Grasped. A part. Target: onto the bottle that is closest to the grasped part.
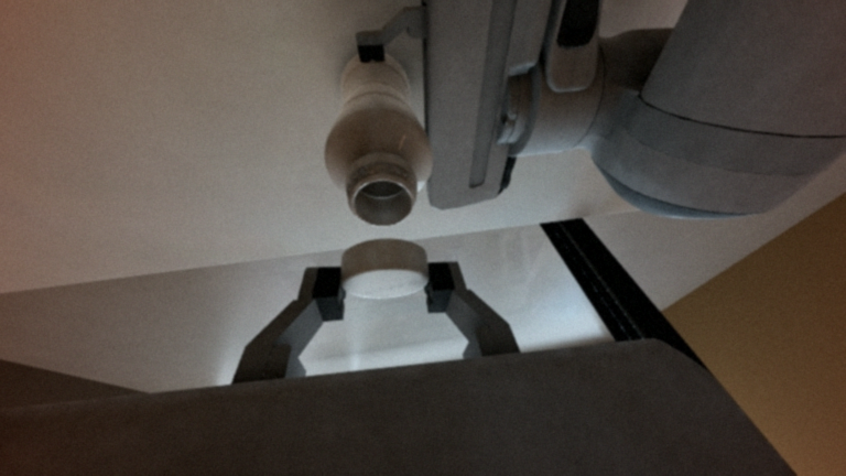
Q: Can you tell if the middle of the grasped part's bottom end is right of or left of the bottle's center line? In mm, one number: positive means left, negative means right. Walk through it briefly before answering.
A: Leading end at (385, 258), bottle at (383, 205)
Gap along the axis ≈ 30.5 mm
Pushed straight on, it lands at (382, 214)
Its miss has a component of 1.1 px left
Scale that way ≈ 1.9 px/mm
Offset = 1.1 / 1.9 = 0.6 mm
=> +0.6
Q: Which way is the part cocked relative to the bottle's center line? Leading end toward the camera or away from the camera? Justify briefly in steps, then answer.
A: If it were straight, the part would be seen about 52° from end-on
It's seen about 64° from end-on
Its back end leans 64 - 52 = 12° away from the camera, so its leading end points toward the camera
=> toward
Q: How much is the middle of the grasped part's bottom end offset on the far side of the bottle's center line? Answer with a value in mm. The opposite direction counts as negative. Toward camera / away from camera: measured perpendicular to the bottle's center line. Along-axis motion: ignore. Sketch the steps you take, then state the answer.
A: Leading end at (385, 258), bottle at (383, 205)
Gap along the axis ≈ 30.5 mm
Pushed straight on, it lands at (382, 214)
Its miss has a component of 9.2 px away from the camera
Scale that way ≈ 1.42 px/mm
Offset = 9.2 / 1.42 = 6.5 mm
=> +6.5
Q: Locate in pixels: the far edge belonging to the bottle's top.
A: (384, 227)
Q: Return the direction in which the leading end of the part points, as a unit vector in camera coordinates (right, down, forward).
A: [-0.10, -0.86, 0.50]
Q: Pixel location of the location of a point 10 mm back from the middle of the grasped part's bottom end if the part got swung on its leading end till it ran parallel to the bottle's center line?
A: (386, 277)
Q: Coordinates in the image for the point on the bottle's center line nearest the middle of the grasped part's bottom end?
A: (386, 249)
